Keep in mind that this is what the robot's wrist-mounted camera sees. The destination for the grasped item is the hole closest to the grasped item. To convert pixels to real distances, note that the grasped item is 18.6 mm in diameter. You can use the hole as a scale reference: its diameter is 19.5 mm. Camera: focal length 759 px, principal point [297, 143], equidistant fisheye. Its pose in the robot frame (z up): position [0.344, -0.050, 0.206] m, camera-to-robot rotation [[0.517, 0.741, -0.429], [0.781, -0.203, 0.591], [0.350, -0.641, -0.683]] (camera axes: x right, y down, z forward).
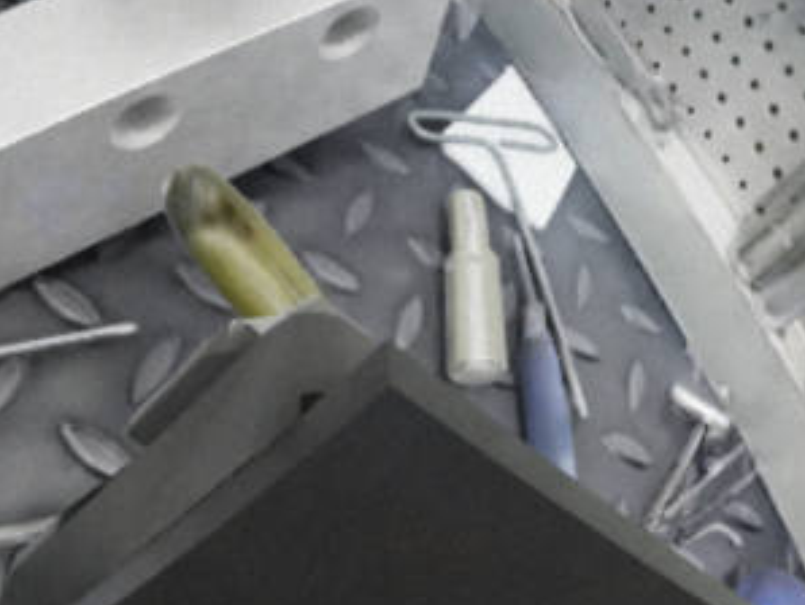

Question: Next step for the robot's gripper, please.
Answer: Tilt the grasped item's back end 7° to the left and 3° nearer to the camera, pivoting on its leading end. Move the grasped item 0.47 cm nearer to the camera. Then guide it straight in.
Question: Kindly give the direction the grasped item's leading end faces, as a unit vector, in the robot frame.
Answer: [-0.99, -0.14, -0.02]
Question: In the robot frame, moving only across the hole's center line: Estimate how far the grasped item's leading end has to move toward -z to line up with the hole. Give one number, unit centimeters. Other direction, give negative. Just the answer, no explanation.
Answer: -0.40
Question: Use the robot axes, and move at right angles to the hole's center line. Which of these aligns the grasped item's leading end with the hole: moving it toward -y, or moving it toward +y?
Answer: -y
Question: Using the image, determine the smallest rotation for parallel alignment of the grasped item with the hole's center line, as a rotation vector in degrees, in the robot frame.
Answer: [0, 1, -8]
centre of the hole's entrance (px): [146, 122]
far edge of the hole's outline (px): [157, 140]
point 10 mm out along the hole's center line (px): [164, 153]
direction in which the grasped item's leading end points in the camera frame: [-0.63, -0.69, 0.36]
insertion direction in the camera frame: [-0.52, -0.74, 0.43]
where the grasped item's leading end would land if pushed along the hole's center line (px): [152, 131]
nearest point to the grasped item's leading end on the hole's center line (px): [174, 169]
